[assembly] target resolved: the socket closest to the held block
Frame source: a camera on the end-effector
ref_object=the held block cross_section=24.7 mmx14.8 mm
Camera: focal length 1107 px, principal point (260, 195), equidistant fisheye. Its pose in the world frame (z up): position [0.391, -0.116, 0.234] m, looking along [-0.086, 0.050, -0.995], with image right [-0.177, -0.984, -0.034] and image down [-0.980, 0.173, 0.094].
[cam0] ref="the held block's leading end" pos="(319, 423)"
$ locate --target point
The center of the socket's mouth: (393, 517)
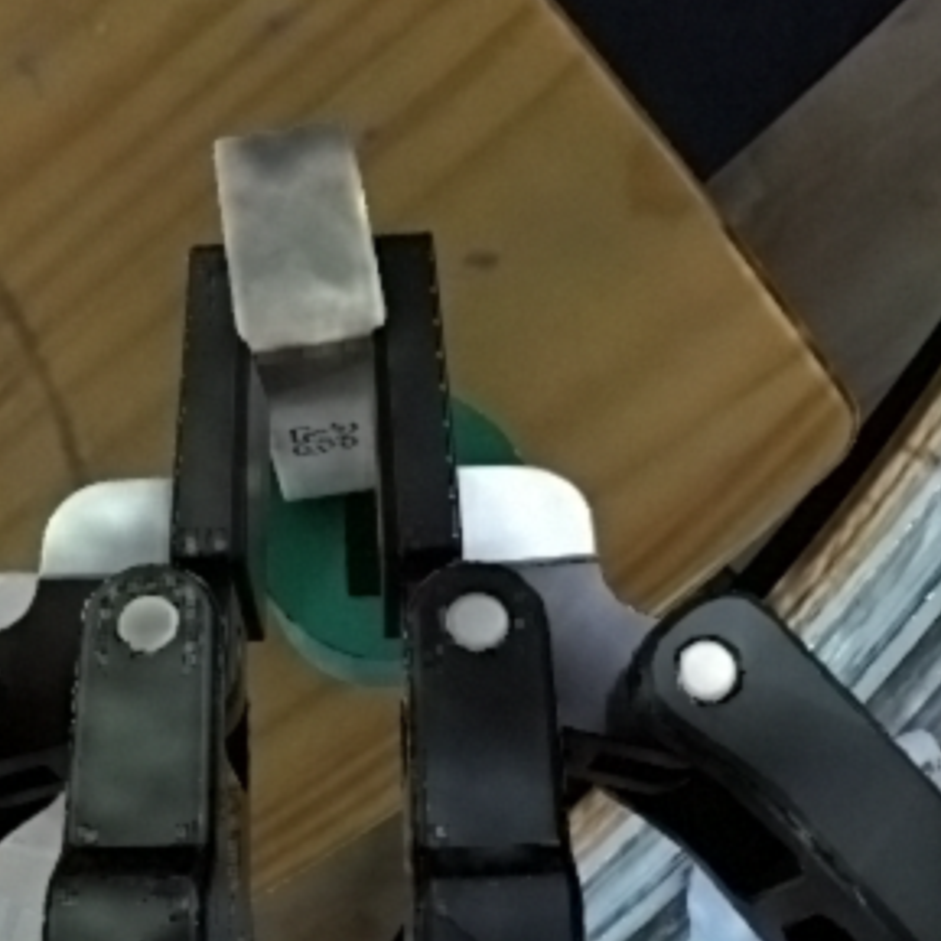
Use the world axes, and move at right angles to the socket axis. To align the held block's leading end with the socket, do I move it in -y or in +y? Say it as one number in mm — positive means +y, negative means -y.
-9.5

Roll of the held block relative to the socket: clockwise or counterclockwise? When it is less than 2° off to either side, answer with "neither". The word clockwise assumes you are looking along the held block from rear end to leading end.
counterclockwise

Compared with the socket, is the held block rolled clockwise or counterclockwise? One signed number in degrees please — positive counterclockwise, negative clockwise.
7

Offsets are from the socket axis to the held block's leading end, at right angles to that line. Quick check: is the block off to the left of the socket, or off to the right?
It's off to the left.

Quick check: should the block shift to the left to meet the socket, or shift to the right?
It should shift to the right.

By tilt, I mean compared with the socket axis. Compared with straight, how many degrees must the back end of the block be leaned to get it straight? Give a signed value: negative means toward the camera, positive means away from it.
+3°

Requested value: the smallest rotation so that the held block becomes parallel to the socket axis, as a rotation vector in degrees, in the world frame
[1, 3, 0]

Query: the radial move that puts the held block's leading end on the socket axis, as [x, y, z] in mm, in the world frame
[-14.4, -9.5, 9.6]

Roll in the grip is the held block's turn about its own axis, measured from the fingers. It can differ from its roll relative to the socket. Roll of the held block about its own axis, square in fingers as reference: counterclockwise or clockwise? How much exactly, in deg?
counterclockwise, 7°

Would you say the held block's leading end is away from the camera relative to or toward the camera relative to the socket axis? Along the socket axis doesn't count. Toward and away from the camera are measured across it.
away
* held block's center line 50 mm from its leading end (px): (306, 317)
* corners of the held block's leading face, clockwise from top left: (264, 360), (351, 347), (375, 488), (284, 502)
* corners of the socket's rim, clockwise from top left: (341, 444), (437, 439), (447, 592), (347, 597)
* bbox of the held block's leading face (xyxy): [264, 347, 375, 502]
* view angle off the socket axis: 14°
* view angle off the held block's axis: 15°
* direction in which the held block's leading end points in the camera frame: [0.08, 0.45, 0.89]
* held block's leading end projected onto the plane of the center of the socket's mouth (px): (319, 426)
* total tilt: 3°
